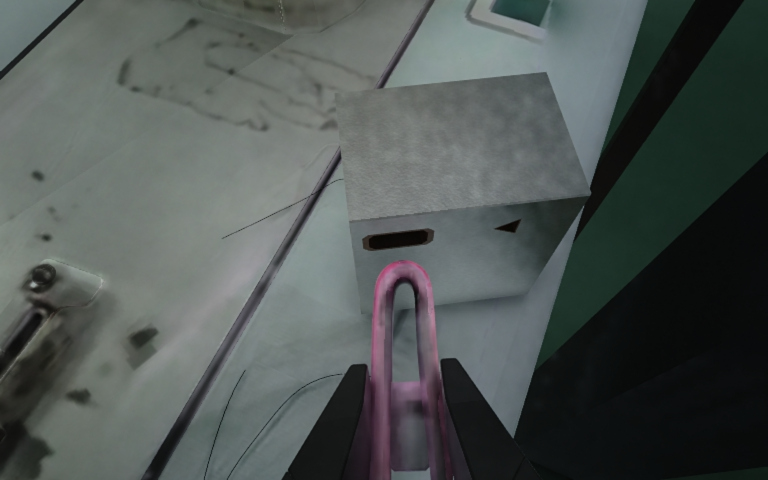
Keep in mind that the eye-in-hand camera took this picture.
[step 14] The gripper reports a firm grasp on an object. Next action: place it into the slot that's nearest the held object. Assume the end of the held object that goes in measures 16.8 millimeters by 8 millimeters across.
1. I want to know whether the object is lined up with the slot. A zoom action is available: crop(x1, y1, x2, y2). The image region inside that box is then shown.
crop(260, 150, 590, 480)
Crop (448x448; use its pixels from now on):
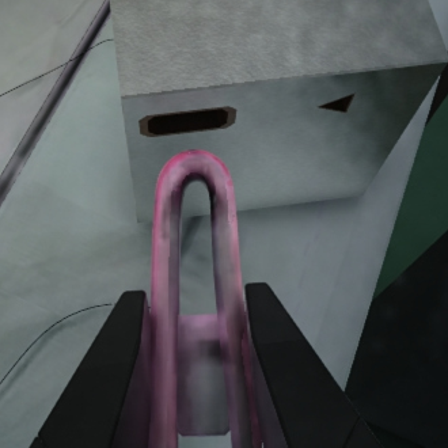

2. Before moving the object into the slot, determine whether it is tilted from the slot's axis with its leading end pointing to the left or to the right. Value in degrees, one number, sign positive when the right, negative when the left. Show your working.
Leading end at [193, 154]
50 mm back along its center line: [203, 408]
If it were straight, that would be at [234, 408]
The difference has a component of 30.3 px to the left
At about 5.7 px/mm, that's 30.3 / 5.7 = 5.3 mm
Its rear end leans asin(5.3 / 50) = 6° that way, so its leading end points to the right
=> 6

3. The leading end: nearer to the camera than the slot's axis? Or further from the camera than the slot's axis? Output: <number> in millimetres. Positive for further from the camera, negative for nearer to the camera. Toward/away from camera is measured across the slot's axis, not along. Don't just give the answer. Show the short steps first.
Leading end at [193, 154], slot at [187, 122]
Gap along the axis ≈ 8.6 mm
Pushed straight in, it lands at [187, 118]
Its miss has a component of 3.3 px nearer to the camera
Scale that way ≈ 2.12 px/mm
Offset = 3.3 / 2.12 = 1.6 mm
=> -1.6

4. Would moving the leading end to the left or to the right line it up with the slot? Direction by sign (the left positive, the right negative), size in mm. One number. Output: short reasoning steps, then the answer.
Leading end at [193, 154], slot at [187, 122]
Gap along the axis ≈ 8.6 mm
Pushed straight in, it lands at [187, 118]
Its miss has a component of 0.6 px to the right
Scale that way ≈ 4.62 px/mm
Offset = 0.6 / 4.62 = 0.1 mm
=> 0.1

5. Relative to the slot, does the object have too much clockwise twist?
No.

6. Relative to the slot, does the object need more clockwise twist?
Yes.

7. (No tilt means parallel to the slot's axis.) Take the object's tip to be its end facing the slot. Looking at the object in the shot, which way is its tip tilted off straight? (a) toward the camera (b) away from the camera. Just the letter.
b

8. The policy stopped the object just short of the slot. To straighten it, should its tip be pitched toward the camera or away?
Its tip should be pitched toward the camera.
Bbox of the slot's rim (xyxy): [147, 109, 227, 134]
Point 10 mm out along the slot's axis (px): [194, 163]
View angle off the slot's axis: 63°
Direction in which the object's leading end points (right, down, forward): [-0.02, -0.86, 0.51]
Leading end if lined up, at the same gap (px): [193, 158]
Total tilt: 7°
